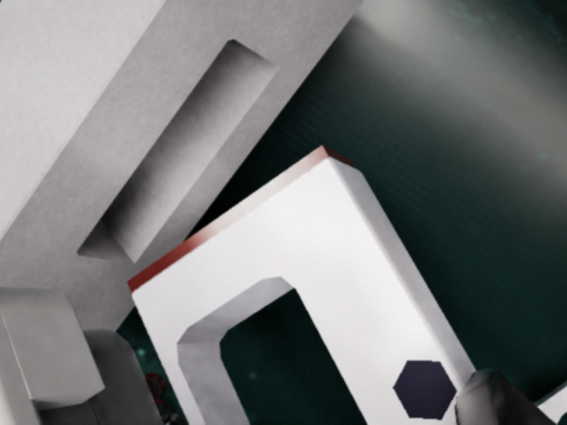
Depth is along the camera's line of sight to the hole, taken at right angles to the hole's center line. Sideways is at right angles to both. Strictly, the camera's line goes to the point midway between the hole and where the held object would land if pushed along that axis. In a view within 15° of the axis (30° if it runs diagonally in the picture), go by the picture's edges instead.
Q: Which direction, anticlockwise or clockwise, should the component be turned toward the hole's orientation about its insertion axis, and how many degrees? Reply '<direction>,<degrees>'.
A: anticlockwise,2.7

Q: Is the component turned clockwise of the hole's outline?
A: Yes.

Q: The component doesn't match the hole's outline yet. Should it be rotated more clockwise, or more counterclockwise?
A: It should be rotated more counterclockwise.

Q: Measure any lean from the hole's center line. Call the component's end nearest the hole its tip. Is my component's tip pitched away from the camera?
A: No.

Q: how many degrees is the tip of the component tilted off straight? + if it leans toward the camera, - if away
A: +11.2°

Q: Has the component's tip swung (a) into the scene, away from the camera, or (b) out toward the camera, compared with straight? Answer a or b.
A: b

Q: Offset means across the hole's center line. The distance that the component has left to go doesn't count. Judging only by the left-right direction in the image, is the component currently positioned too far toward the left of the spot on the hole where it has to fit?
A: No

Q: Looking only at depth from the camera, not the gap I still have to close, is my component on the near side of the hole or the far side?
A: It's on the far side.

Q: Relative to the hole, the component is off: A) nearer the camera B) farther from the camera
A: B

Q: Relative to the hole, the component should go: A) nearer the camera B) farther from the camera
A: A

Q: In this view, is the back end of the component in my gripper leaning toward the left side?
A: Yes

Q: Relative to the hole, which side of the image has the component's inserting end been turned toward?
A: Right
